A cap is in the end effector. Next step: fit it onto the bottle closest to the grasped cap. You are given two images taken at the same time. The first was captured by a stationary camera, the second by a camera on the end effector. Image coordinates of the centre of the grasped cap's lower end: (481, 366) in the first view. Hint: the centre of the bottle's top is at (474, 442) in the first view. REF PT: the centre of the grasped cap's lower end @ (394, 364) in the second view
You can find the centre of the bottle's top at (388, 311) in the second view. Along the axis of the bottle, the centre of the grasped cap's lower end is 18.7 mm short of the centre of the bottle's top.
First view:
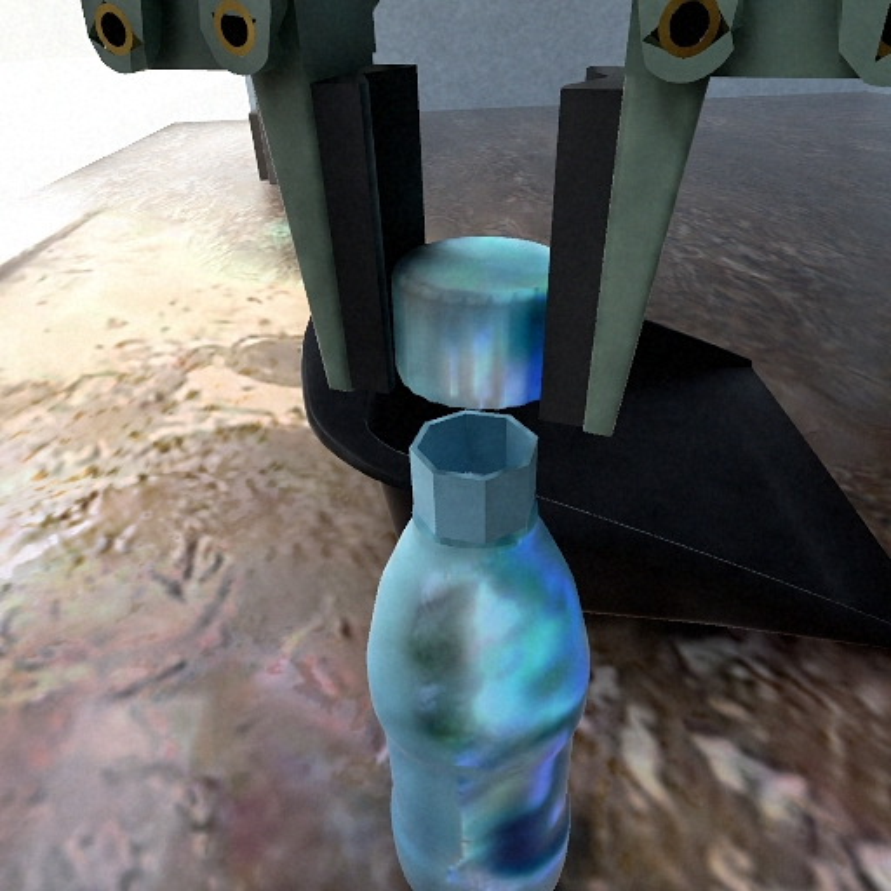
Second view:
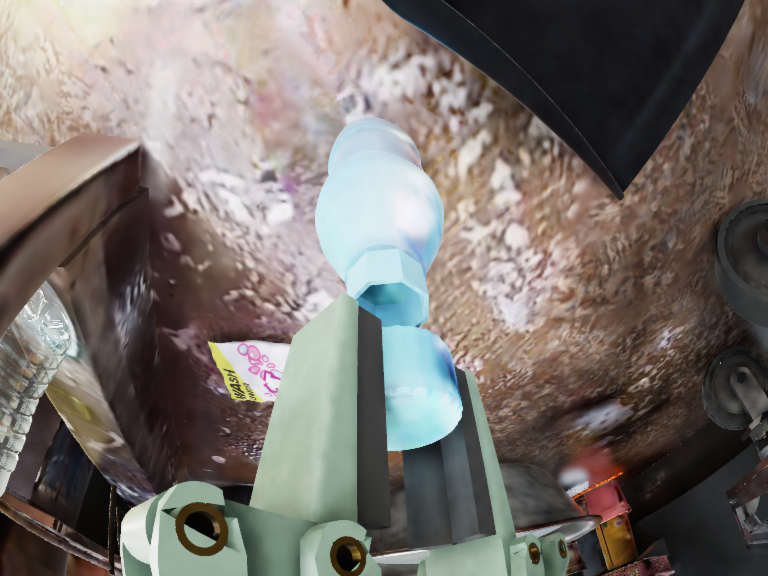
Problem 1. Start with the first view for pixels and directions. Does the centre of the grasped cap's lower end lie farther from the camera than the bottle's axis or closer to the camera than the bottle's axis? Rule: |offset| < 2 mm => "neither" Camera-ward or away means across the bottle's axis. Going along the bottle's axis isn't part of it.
Closer
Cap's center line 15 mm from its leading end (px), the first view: (482, 288)
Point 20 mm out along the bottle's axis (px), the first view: (473, 354)
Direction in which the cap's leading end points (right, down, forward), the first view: [0.02, 0.82, 0.57]
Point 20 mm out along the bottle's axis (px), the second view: (393, 361)
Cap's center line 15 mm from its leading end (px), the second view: (399, 410)
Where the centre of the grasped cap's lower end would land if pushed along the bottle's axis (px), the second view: (389, 318)
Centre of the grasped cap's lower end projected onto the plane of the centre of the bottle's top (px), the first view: (481, 449)
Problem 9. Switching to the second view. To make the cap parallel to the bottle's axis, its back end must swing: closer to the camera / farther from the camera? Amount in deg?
Closer, 1°
